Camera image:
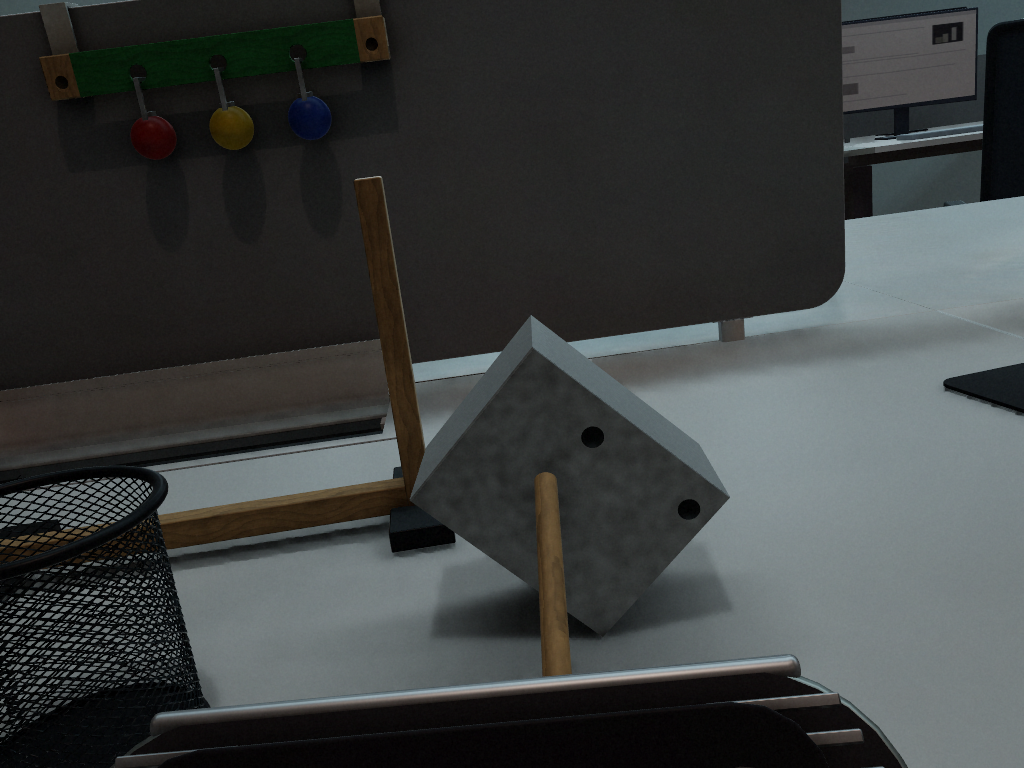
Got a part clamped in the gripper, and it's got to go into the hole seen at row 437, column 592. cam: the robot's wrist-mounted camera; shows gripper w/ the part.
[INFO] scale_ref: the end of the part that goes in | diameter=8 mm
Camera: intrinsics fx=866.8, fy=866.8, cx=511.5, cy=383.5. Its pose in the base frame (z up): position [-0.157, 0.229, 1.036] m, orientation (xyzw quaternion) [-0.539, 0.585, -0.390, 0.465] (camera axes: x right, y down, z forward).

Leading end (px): (545, 479)
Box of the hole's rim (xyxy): [581, 426, 604, 448]
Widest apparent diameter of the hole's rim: 23 px
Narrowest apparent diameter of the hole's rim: 21 px
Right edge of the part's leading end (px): (556, 477)
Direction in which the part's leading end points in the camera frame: [-0.01, -0.54, 0.84]
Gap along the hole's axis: 30.2 mm
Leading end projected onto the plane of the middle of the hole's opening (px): (543, 449)
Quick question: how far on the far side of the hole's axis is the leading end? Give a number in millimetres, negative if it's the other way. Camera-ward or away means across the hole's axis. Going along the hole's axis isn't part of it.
2.2
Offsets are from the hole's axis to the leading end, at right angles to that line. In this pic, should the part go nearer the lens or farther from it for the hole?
Nearer
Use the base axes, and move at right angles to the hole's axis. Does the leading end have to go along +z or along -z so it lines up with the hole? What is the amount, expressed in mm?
2.8 mm +z
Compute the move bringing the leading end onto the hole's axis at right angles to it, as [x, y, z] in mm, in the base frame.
[0.0, -19.3, 2.8]
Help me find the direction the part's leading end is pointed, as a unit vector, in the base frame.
[0.96, -0.02, 0.30]
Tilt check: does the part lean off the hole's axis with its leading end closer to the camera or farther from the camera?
Closer
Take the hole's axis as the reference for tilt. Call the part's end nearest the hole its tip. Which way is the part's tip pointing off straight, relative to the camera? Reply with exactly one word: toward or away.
toward
